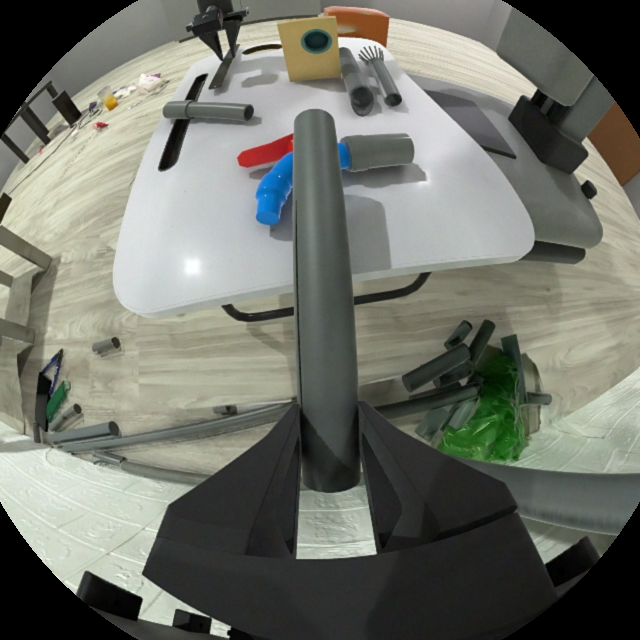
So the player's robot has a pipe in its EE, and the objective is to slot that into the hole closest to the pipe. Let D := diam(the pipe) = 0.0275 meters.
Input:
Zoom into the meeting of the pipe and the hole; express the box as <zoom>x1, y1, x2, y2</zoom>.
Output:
<zoom>140, 0, 410, 270</zoom>
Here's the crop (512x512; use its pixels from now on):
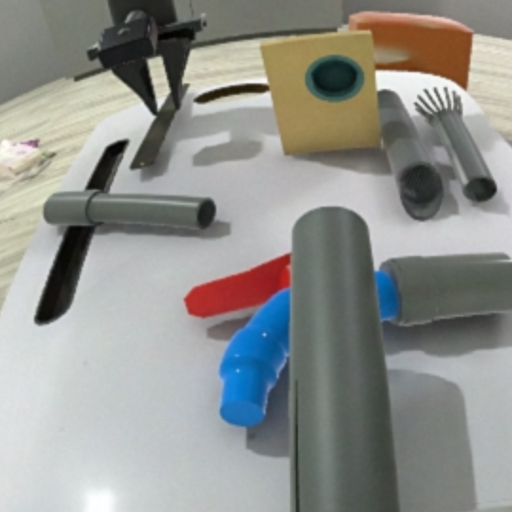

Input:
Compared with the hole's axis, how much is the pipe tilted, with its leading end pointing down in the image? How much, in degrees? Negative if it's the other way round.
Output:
-5

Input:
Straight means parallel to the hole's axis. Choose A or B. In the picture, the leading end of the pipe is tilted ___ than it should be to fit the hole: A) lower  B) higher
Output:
B

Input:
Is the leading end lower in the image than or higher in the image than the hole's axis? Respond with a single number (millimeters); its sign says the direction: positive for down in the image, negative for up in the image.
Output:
9.9

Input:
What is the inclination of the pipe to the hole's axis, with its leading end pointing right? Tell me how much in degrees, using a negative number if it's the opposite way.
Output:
-1
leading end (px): (330, 234)
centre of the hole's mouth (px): (334, 78)
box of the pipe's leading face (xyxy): [291, 205, 369, 261]
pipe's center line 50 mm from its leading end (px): (335, 330)
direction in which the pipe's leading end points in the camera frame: [-0.04, -0.99, 0.15]
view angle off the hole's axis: 13°
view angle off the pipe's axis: 37°

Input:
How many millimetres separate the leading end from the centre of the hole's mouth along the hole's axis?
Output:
Hard to tell from nearly end-on: about 196 to 236 mm. A look from the side would settle it.
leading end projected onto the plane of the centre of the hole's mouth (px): (328, 90)
